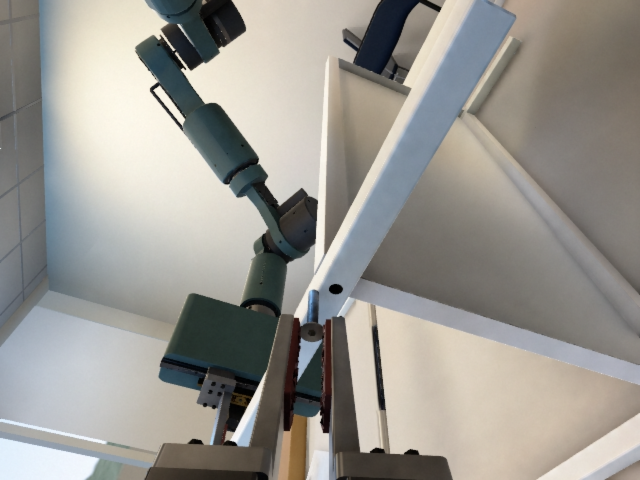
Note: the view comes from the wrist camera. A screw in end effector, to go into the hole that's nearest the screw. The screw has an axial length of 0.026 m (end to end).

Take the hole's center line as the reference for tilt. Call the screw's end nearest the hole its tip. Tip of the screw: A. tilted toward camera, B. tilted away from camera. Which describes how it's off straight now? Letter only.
B
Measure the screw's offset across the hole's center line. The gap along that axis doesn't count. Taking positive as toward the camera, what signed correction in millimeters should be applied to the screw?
+1 mm
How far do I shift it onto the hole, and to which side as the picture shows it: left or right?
10 mm to the right
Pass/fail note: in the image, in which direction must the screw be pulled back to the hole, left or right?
Right
